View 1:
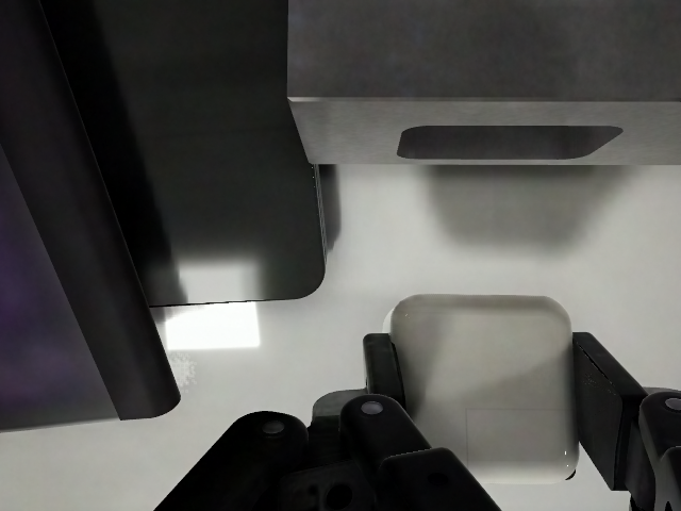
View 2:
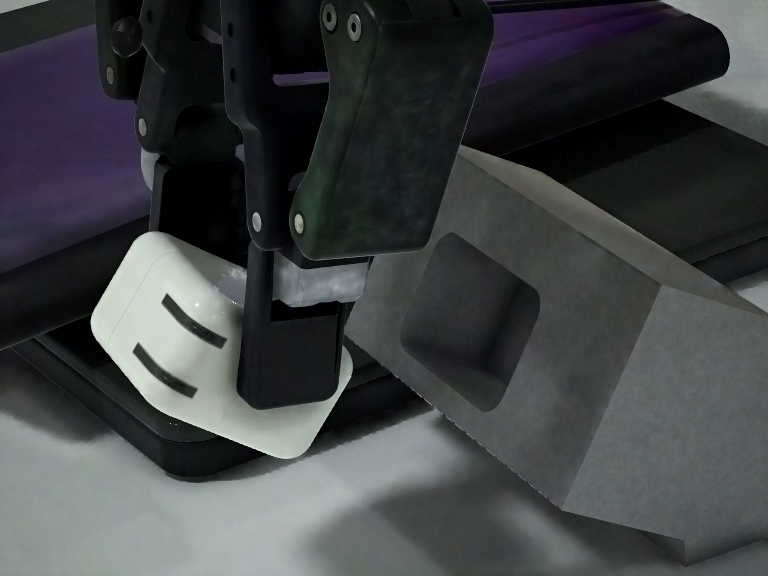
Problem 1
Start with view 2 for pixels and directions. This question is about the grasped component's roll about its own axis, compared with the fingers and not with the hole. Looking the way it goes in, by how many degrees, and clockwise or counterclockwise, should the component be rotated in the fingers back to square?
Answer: It should be rotated 3° counterclockwise back to square.
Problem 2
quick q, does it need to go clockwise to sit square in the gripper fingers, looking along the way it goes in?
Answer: no
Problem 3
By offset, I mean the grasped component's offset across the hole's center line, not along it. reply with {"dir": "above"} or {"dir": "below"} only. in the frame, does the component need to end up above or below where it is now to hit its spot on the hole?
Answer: {"dir": "above"}
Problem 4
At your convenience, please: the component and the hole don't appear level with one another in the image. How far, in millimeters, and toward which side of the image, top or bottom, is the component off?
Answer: Toward the bottom, 22.8 mm
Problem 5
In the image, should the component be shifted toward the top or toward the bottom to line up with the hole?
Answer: Toward the top
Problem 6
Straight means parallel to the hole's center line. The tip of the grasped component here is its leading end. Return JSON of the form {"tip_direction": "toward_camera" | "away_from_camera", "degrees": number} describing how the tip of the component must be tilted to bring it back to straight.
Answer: {"tip_direction": "toward_camera", "degrees": 2}
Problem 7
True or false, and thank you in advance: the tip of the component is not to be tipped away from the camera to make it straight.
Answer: True
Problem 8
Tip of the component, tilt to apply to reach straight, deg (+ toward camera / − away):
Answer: 2°
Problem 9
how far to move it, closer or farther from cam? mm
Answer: closer, 8.6 mm
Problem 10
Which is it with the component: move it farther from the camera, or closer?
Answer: Move it closer to the camera, 8.6 mm.
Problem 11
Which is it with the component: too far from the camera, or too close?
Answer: Too far from the camera, 8.6 mm.
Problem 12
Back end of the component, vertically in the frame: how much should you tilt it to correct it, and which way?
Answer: 7°, down
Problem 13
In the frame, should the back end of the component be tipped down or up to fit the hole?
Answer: down
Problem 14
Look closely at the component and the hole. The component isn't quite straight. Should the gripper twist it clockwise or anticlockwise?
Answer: anticlockwise
